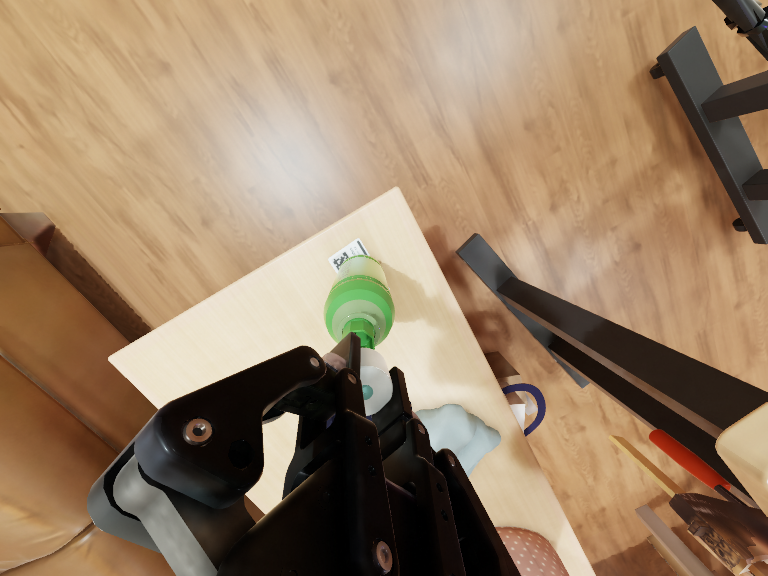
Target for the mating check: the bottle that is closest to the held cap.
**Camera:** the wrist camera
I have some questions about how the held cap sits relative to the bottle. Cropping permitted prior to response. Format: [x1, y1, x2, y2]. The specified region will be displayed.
[300, 290, 420, 410]
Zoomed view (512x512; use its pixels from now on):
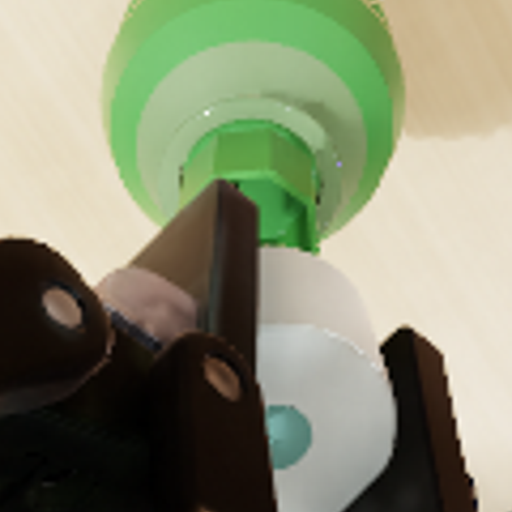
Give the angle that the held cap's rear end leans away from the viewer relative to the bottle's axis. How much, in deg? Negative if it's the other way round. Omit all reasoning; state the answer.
-1
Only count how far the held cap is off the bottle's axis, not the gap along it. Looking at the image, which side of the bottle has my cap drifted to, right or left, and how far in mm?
Right, 2.6 mm
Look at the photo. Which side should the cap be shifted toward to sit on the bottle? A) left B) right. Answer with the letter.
A
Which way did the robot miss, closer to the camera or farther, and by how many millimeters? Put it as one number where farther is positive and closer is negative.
-2.5 mm
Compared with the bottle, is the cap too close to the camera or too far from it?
Too close
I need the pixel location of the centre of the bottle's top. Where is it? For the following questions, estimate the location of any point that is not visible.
(248, 234)
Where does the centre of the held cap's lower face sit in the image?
(262, 342)
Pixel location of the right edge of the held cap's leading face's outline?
(371, 338)
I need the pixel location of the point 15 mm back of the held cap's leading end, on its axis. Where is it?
(271, 409)
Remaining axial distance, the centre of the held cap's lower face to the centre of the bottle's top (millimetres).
35.3 mm
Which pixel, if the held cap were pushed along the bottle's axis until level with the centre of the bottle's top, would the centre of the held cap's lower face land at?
(264, 220)
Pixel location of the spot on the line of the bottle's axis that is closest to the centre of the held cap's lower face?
(243, 358)
